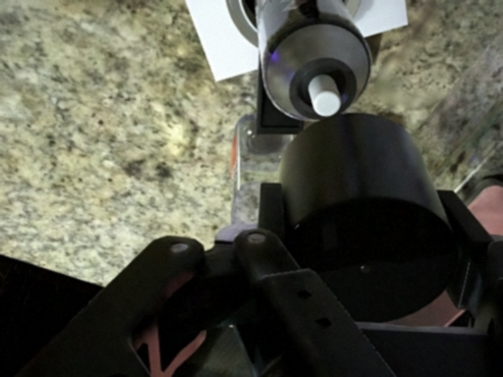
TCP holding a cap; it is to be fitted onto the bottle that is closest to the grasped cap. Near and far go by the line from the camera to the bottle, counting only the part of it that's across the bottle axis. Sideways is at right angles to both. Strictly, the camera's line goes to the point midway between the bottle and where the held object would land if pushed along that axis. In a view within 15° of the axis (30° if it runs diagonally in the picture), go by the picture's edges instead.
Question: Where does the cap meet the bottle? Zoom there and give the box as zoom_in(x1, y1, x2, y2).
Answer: zoom_in(230, 60, 430, 260)
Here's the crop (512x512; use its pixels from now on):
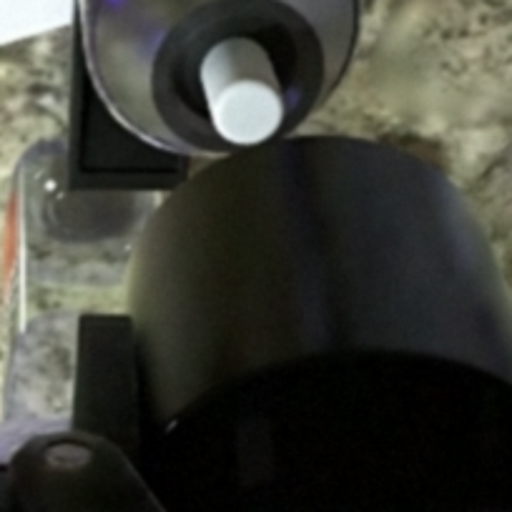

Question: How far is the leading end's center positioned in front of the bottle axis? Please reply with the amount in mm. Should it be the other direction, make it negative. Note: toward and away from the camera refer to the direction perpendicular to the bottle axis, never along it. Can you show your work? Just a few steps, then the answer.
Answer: Leading end at (305, 297), bottle at (249, 115)
Gap along the axis ≈ 40.9 mm
Pushed straight on, it lands at (260, 155)
Its miss has a component of 41.6 px away from the viewer
Scale that way ≈ 5.25 px/mm
Offset = 41.6 / 5.25 = 7.9 mm
=> -7.9

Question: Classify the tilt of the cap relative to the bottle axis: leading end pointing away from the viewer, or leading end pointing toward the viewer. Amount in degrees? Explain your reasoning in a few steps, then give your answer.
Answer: Leading end at (305, 297)
30 mm back along its center line: (329, 437)
If it were straight, that would be at (350, 439)
The difference has a component of 6.9 px toward the viewer
At about 5.94 px/mm, that's 6.9 / 5.94 = 1.2 mm
Its back end leans asin(1.2 / 30) = 2° that way, so its leading end points away from the viewer
=> away, 2 degrees

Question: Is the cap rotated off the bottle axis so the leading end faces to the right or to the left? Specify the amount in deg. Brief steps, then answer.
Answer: Leading end at (305, 297)
30 mm back along its center line: (329, 437)
If it were straight, that would be at (350, 439)
The difference has a component of 18.7 px to the left
At about 8.3 px/mm, that's 18.7 / 8.3 = 2.3 mm
Its back end leans asin(2.3 / 30) = 4° that way, so its leading end points to the right
=> right, 4 degrees

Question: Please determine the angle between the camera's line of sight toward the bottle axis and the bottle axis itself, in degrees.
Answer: 29 degrees

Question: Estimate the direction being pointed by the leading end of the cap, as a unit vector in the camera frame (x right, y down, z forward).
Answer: [0.06, -0.59, 0.80]

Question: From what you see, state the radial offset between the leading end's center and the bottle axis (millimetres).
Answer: 7.9 mm
